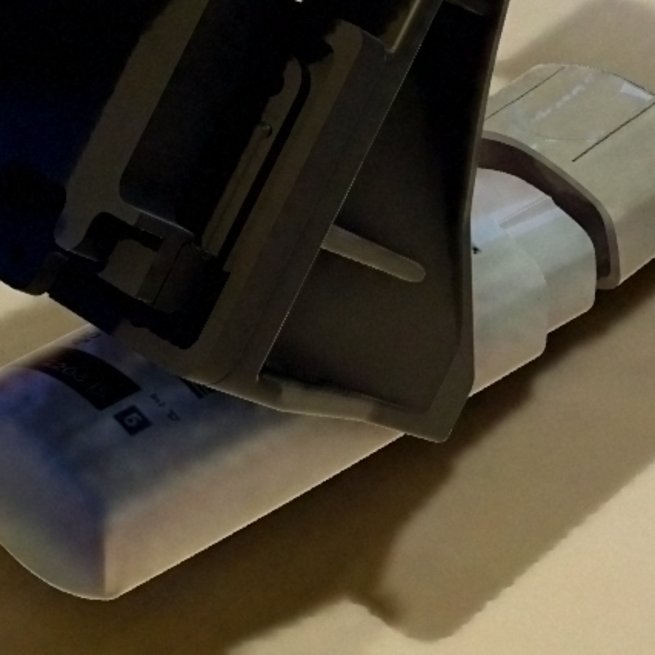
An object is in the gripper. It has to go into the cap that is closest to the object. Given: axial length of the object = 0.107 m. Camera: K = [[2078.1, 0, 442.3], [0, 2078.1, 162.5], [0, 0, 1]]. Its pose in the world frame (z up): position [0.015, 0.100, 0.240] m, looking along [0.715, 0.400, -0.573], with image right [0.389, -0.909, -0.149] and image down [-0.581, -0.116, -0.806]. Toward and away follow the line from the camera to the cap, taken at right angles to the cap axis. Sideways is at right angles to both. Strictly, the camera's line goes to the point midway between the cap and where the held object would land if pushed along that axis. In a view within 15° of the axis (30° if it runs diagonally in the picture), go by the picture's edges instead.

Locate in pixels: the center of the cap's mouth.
x=526, y=207
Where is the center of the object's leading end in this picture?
x=513, y=236
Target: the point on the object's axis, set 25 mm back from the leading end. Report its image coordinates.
x=413, y=289
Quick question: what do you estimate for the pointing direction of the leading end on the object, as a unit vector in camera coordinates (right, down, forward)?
[0.71, -0.34, 0.62]
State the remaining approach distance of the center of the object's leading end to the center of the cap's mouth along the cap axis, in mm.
4.7 mm
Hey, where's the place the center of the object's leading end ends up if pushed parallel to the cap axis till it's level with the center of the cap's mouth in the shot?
x=530, y=223
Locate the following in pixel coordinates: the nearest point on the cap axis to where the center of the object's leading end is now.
x=508, y=220
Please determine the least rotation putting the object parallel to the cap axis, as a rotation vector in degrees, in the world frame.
[-4, -10, -1]
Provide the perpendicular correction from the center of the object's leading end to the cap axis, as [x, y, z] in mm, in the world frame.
[0.2, 0.6, 3.5]
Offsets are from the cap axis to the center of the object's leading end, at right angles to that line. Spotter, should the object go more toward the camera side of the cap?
Yes
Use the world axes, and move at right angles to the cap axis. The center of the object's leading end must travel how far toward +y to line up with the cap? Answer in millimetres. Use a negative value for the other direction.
0.6
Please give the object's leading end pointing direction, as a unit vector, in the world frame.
[0.92, -0.36, -0.18]
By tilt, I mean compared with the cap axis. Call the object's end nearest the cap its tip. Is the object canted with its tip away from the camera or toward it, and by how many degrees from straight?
Tip away from the camera, 8°
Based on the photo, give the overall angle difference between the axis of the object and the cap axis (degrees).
11
